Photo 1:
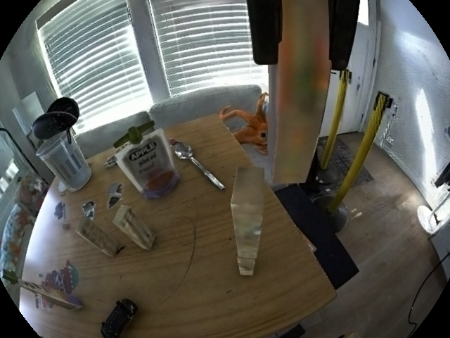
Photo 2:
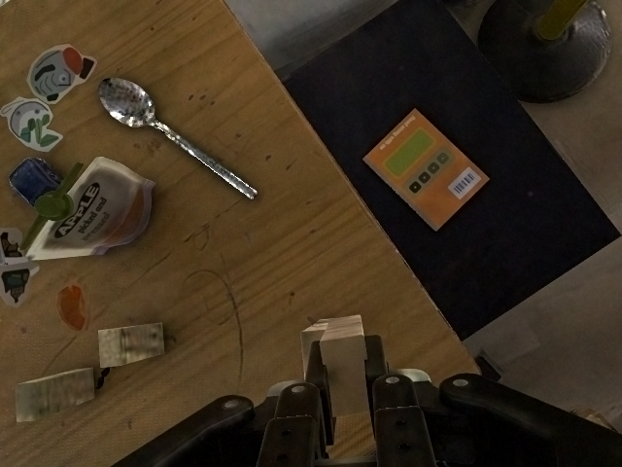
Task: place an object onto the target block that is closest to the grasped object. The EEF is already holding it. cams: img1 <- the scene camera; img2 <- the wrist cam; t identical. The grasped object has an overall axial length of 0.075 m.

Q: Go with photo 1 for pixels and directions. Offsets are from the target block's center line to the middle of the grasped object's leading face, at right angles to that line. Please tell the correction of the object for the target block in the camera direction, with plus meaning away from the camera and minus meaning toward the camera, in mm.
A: -6.7 mm
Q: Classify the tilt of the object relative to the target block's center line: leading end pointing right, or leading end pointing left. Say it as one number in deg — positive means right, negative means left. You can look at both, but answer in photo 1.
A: -0.6
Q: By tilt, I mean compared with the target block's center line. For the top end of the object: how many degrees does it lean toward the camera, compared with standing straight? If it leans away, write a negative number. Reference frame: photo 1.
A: +2.2°
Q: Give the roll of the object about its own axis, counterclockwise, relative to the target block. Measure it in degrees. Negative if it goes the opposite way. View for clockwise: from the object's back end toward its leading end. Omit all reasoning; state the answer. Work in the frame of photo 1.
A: 3.4
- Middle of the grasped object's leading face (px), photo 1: (284, 163)
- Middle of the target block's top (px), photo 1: (249, 183)
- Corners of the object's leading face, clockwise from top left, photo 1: (267, 146), (294, 146), (305, 183), (271, 184)
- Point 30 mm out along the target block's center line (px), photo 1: (246, 129)
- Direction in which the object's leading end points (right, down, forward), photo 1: [0.12, 0.70, 0.71]
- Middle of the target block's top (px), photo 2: (317, 355)
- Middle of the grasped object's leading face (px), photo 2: (349, 342)
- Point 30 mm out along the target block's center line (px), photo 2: (311, 364)
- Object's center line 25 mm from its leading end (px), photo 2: (349, 350)
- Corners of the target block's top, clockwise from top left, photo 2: (299, 331), (329, 328), (335, 380), (304, 383)
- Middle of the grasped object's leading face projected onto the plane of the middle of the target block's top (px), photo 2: (349, 341)
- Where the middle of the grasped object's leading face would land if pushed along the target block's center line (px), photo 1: (282, 176)
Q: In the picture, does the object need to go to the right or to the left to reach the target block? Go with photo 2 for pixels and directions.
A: It needs to go to the left.
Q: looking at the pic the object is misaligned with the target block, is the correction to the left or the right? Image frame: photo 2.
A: to the left
